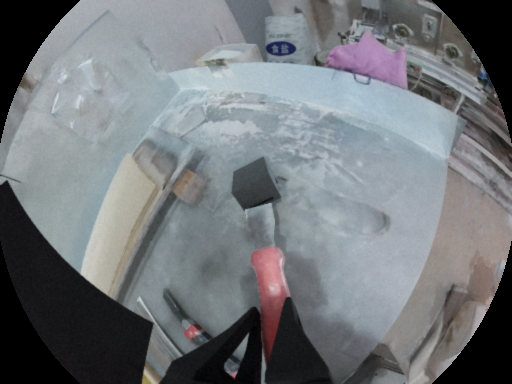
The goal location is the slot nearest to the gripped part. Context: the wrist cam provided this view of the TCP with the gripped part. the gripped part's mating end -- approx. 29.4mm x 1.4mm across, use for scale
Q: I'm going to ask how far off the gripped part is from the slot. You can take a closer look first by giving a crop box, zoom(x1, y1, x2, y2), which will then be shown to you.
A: zoom(180, 170, 340, 330)
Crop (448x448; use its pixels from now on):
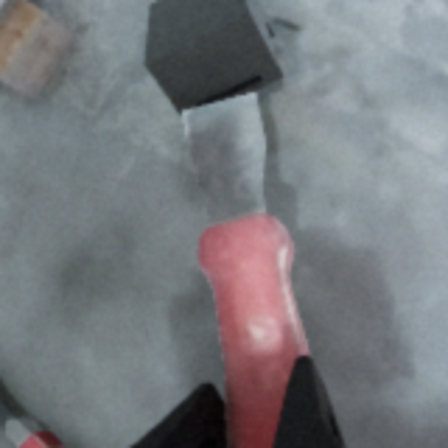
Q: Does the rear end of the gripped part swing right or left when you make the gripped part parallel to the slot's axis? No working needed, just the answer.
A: Left
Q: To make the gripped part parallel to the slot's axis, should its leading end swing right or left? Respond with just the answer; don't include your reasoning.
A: Right
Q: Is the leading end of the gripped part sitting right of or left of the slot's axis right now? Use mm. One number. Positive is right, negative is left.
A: -4.0
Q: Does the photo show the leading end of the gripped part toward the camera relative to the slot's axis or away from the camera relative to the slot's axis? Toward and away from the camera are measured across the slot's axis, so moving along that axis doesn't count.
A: Toward
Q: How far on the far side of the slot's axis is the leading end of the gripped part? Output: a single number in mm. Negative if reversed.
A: -6.4
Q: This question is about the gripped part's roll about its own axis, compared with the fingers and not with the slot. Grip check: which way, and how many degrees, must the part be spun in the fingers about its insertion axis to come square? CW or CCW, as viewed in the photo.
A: CCW 9°
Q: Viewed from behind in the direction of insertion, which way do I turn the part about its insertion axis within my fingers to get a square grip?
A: Anticlockwise
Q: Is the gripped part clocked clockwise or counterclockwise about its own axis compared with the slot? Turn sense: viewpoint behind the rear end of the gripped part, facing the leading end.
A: Clockwise
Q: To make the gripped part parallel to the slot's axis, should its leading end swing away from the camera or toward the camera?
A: Away
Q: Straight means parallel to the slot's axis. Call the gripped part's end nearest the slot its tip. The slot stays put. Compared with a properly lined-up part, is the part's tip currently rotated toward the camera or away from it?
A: The tip is rotated 10° toward the camera.
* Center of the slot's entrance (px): (227, 93)
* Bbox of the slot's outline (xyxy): [194, 76, 260, 109]
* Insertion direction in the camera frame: [-0.07, -0.52, 0.85]
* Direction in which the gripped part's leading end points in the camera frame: [-0.12, -0.65, 0.75]
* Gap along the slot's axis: 14.1 mm
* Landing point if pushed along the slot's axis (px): (215, 81)
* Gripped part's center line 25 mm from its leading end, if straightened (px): (223, 143)
